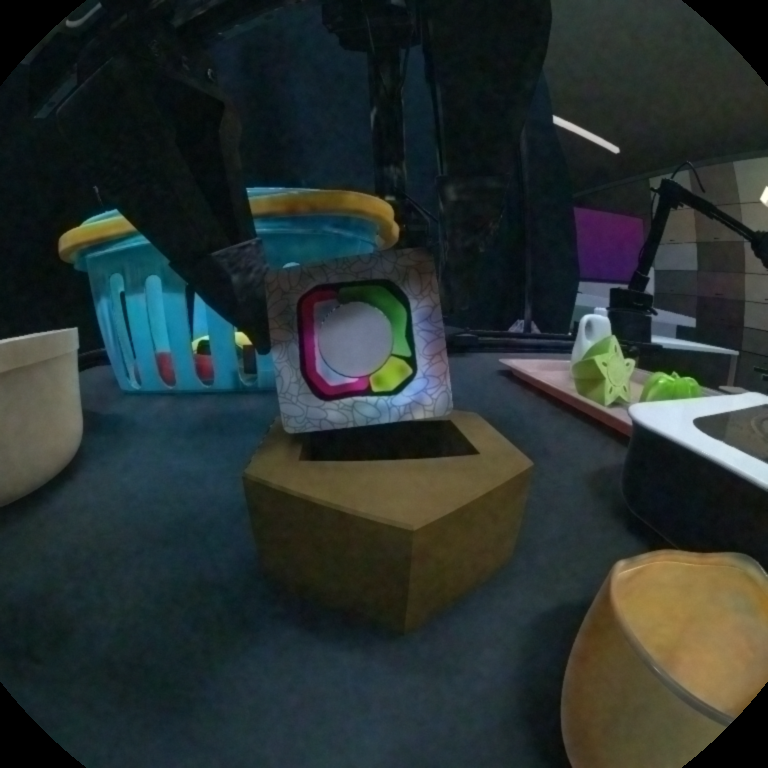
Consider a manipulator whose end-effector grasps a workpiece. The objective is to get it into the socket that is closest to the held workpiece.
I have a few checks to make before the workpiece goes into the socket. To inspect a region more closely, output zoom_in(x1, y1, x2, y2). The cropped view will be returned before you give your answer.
zoom_in(190, 170, 550, 530)
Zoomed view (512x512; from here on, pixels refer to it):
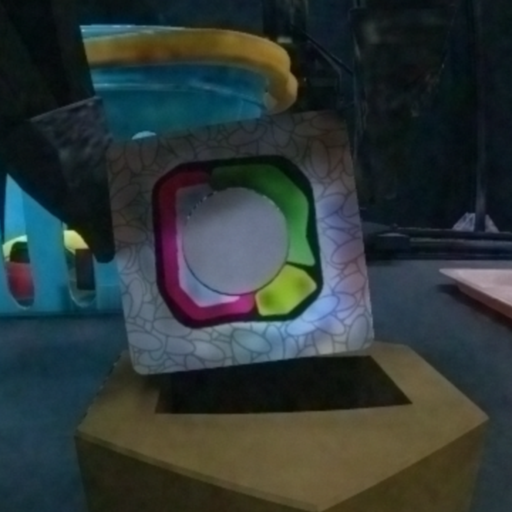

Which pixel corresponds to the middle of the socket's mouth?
[279, 381]

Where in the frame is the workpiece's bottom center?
[256, 351]

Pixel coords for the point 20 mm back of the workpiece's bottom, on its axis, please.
[240, 233]

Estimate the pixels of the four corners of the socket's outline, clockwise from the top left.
[169, 359], [370, 354], [414, 405], [153, 414]

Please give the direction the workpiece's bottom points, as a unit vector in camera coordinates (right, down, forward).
[0.13, 0.99, 0.08]

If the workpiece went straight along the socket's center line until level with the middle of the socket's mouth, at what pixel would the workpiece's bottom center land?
[256, 373]

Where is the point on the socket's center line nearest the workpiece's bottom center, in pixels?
[279, 358]

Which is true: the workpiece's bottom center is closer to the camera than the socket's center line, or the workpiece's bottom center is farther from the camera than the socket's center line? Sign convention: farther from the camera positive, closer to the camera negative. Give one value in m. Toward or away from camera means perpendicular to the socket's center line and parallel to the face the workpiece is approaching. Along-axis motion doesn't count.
0.0034

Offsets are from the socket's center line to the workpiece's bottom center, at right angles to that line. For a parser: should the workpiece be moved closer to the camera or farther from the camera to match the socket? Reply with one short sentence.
It should be moved closer to the camera.

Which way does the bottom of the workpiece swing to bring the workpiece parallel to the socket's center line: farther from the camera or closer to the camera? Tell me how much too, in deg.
9° farther

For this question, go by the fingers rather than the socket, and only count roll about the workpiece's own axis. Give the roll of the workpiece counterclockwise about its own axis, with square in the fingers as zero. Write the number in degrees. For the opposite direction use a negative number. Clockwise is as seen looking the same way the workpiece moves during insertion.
8

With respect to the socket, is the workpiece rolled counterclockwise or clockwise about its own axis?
Clockwise

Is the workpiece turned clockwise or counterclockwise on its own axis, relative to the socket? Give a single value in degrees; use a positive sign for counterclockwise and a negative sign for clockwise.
-7

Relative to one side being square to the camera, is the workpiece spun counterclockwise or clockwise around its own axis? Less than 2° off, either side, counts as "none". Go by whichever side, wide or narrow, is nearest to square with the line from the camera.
Clockwise
